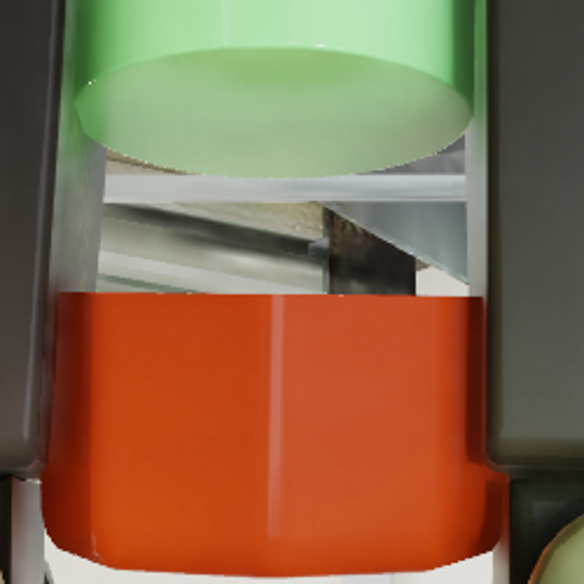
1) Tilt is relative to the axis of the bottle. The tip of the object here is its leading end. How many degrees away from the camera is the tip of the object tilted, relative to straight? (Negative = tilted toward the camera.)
-15°
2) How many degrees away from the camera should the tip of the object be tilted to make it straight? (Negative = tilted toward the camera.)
15°
